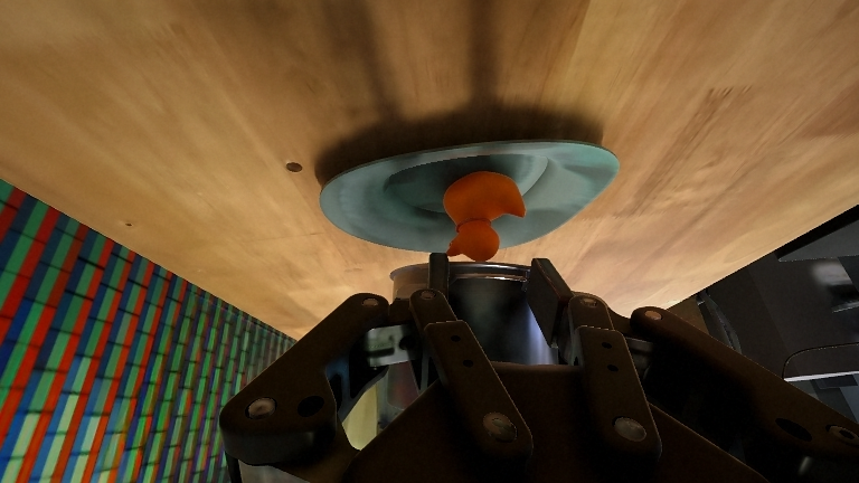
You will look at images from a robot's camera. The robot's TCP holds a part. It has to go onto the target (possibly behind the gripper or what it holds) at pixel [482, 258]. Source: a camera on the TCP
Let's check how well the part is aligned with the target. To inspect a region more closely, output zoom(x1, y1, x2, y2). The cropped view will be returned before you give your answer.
zoom(340, 160, 590, 410)
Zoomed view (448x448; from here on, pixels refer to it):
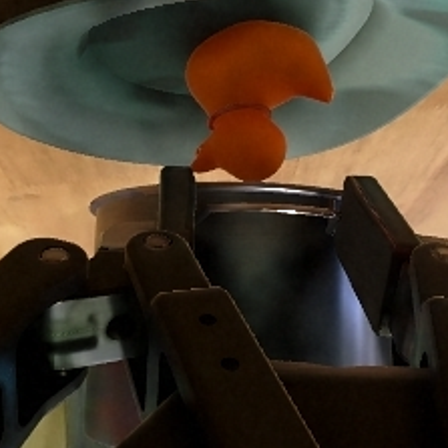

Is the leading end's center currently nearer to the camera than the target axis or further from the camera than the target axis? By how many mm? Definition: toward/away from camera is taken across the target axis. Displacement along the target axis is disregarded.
Further, 1.4 mm

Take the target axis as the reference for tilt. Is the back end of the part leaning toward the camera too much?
No

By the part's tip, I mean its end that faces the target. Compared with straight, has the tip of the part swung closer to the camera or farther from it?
closer

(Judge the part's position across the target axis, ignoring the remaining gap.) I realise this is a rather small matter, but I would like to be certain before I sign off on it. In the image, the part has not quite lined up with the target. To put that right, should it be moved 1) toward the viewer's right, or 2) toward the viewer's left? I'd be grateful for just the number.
1

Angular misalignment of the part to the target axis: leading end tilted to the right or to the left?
Right

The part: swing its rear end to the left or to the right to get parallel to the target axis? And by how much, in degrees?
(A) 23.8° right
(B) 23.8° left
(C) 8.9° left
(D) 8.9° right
D

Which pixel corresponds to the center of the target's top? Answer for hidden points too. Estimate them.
[255, 176]

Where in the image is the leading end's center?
[238, 212]

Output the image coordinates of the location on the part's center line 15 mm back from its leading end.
[237, 258]

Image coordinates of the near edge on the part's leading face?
[225, 178]

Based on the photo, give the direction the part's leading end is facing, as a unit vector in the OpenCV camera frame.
[0.04, -0.96, 0.27]

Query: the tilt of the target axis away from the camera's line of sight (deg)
67.5°

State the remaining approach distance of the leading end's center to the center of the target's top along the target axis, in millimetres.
10.8 mm

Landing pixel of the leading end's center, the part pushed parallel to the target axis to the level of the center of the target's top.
[233, 181]

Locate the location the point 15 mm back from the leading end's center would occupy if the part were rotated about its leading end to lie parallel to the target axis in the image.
[244, 256]

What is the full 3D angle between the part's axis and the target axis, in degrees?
13.0°
